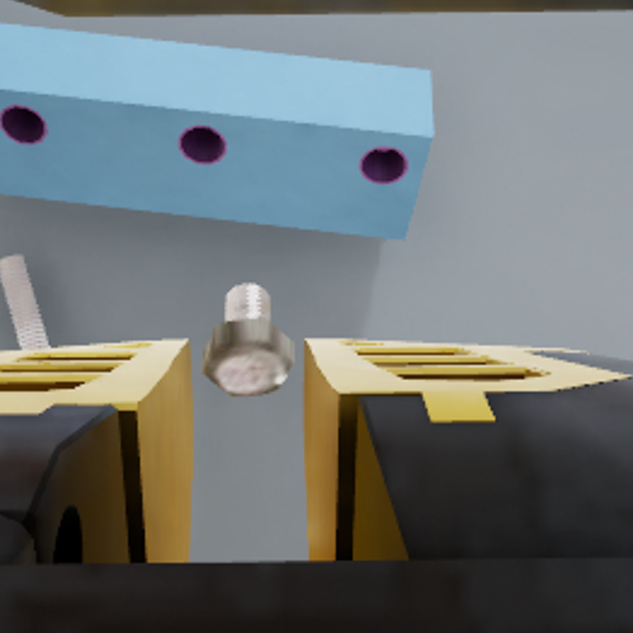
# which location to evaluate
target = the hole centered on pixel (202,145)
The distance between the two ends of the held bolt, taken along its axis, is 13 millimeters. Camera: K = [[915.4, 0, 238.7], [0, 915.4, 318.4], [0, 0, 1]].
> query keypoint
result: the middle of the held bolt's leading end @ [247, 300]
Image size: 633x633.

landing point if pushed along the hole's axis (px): [266, 159]
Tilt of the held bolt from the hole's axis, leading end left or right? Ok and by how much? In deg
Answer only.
left, 5°
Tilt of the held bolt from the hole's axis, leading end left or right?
left
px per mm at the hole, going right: 6.5
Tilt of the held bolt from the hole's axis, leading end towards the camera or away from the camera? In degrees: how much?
away, 6°
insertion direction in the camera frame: [0.11, -0.75, 0.65]
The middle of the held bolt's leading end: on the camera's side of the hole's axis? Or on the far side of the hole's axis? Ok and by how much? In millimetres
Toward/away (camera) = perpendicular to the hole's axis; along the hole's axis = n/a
0 mm
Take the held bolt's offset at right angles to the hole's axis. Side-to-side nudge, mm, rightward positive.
-10 mm
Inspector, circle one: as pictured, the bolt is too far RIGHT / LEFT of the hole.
Right
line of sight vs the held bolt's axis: 43°
